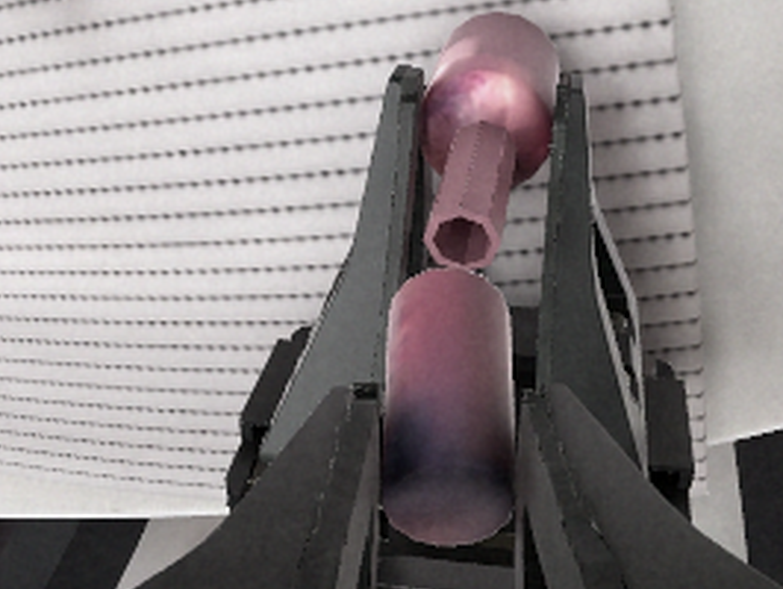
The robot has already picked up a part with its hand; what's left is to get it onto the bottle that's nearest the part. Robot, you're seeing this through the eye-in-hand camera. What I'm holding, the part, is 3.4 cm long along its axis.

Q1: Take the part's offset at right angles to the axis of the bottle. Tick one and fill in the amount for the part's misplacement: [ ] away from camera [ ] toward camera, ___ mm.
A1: Toward camera, 4.9 mm
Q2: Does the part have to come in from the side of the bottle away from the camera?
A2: No
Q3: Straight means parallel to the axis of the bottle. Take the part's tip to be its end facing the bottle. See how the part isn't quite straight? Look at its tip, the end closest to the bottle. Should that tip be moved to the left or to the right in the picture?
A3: Right
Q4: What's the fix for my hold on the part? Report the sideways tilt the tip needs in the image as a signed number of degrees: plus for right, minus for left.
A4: 7.6°
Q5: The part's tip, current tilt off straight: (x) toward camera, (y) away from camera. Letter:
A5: y
